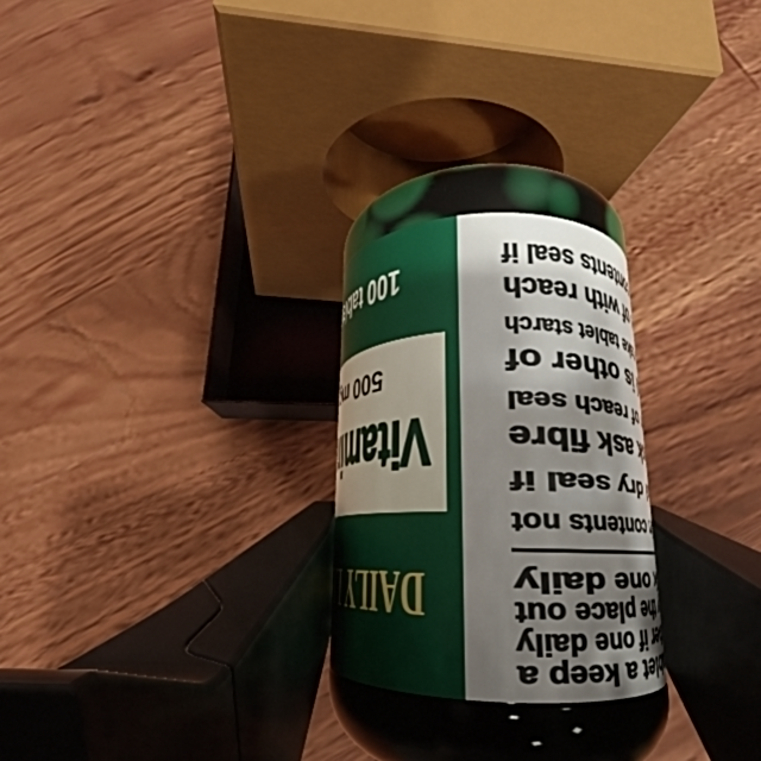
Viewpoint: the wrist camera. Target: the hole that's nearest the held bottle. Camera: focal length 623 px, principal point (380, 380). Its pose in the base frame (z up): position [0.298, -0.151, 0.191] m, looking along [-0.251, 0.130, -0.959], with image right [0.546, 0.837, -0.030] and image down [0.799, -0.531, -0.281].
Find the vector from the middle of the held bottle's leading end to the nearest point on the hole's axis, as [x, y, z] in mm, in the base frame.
[-3.5, -5.1, -12.2]
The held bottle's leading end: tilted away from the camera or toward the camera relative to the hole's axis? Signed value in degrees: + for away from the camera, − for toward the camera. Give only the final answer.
-0.9
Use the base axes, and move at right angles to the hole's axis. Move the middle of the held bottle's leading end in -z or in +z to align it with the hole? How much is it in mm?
-z, 12.2 mm
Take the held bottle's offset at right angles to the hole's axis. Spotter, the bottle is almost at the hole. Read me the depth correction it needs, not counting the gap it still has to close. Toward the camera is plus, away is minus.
-11.6 mm
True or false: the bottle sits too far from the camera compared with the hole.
False
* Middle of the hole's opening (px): (440, 182)
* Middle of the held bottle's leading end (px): (478, 230)
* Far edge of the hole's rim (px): (444, 240)
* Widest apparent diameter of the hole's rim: 241 px
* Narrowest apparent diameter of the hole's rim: 142 px
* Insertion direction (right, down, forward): [0.03, -0.96, 0.28]
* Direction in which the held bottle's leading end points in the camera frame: [0.02, -0.96, 0.27]
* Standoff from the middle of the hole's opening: 18.4 mm
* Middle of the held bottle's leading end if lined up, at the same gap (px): (440, 260)
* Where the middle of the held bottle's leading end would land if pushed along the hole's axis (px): (477, 145)
